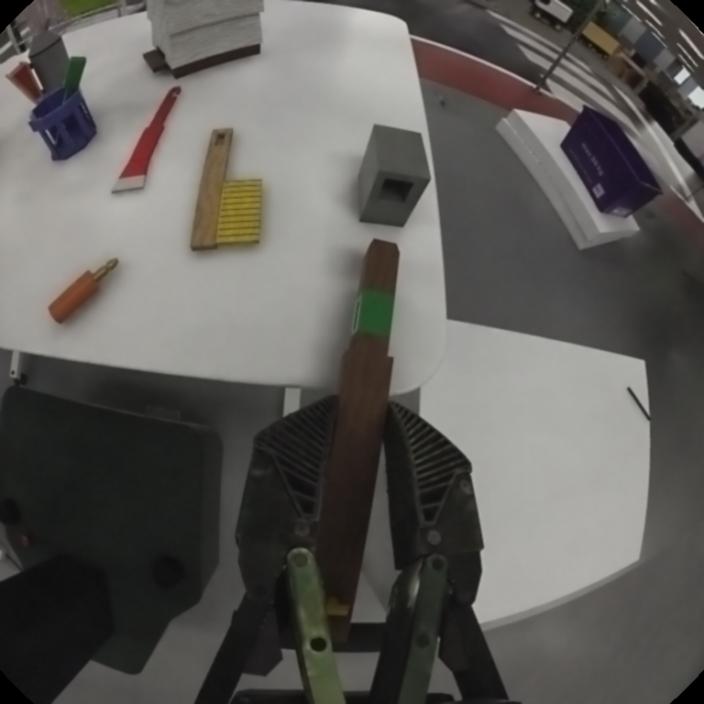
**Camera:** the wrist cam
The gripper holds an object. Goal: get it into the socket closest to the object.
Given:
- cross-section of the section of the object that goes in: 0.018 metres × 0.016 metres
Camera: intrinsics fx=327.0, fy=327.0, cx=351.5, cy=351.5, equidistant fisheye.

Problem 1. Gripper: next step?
Tilt the object's rear end 9 degrees right, pivoting on its leading end. Move the object 10 mm right and 6 mm toward the camera. Then slide it straight in.

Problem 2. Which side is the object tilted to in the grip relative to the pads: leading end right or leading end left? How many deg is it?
0 degrees
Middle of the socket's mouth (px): [395, 191]
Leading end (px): [381, 246]
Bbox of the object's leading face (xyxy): [367, 237, 397, 255]
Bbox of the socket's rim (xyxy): [376, 178, 414, 203]
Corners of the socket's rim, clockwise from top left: [385, 178], [414, 183], [403, 203], [376, 199]
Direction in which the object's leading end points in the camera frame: [0.15, -0.97, 0.20]
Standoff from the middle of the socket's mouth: 34 mm
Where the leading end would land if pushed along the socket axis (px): [378, 198]
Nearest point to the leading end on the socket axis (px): [400, 239]
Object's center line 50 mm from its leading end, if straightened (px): [386, 335]
